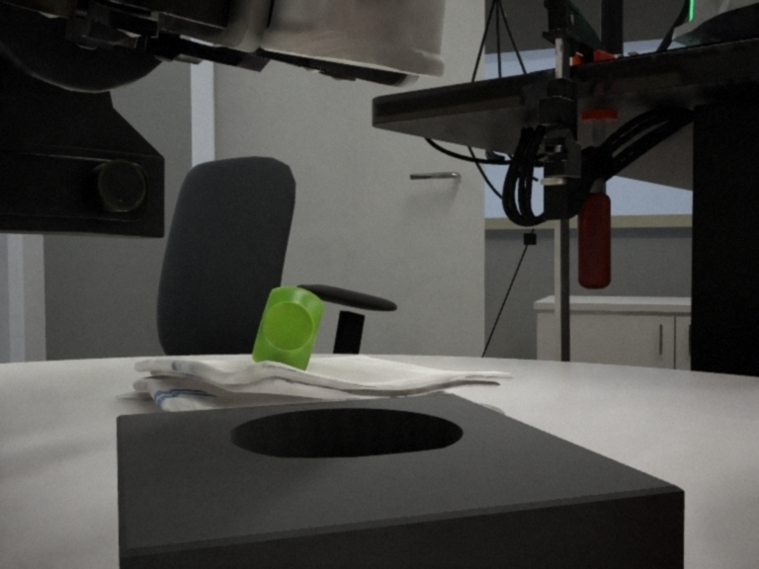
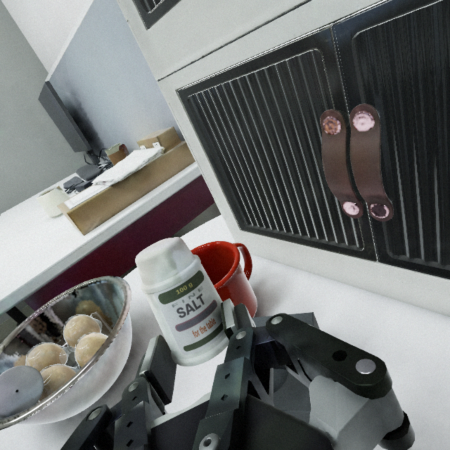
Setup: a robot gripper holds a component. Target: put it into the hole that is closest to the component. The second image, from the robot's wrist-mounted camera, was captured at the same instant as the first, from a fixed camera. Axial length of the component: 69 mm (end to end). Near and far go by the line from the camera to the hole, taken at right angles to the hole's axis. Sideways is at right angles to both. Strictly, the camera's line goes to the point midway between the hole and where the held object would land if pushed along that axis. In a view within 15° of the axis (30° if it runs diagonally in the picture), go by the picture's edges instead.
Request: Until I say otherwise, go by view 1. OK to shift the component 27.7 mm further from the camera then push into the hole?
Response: Not yet. That move goes the wrong way. Swing the component's top 9.4° to the left and 13.0° further from the camera, pivoting on its bottom. Move the component 27.7 mm nearer to the camera. Then guide it straight in.
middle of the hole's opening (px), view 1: (346, 430)
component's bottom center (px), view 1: (344, 64)
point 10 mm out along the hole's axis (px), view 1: (346, 380)
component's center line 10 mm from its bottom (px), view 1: (351, 18)
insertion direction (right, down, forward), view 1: [0.00, 1.00, 0.04]
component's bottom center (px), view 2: (205, 339)
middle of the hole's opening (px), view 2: (262, 368)
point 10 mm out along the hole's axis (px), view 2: (257, 361)
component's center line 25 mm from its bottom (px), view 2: (188, 307)
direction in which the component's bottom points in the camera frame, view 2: [0.41, 0.89, 0.21]
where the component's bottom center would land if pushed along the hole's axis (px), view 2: (248, 402)
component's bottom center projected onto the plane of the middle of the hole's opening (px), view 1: (346, 404)
